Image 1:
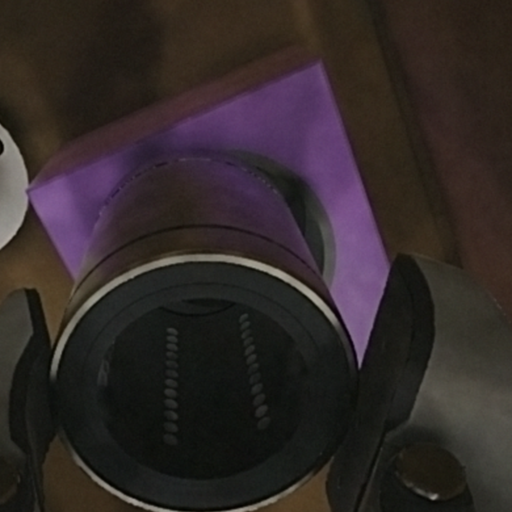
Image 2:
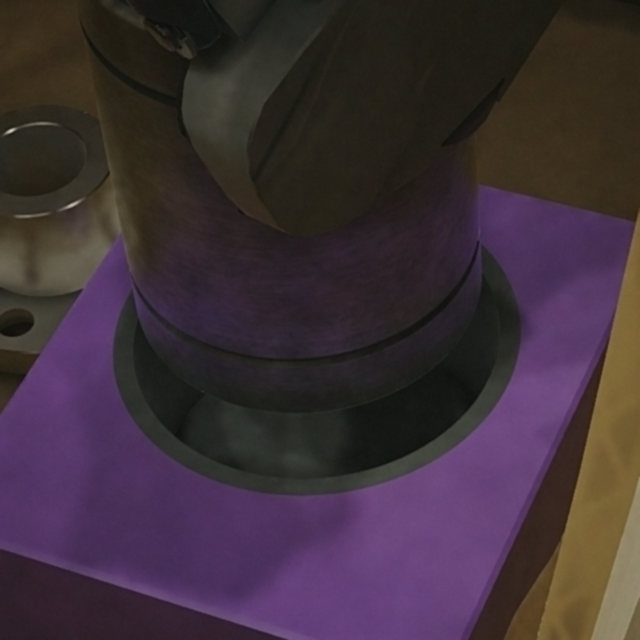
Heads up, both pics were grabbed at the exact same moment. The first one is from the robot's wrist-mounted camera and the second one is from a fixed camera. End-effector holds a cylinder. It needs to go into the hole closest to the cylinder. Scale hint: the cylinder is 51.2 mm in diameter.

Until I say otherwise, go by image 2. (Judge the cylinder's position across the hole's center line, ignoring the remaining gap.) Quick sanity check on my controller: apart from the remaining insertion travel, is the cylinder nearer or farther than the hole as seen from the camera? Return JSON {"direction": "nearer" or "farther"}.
{"direction": "farther"}
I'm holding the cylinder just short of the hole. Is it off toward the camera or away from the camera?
It's off away from the camera.
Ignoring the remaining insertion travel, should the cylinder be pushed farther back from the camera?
No.
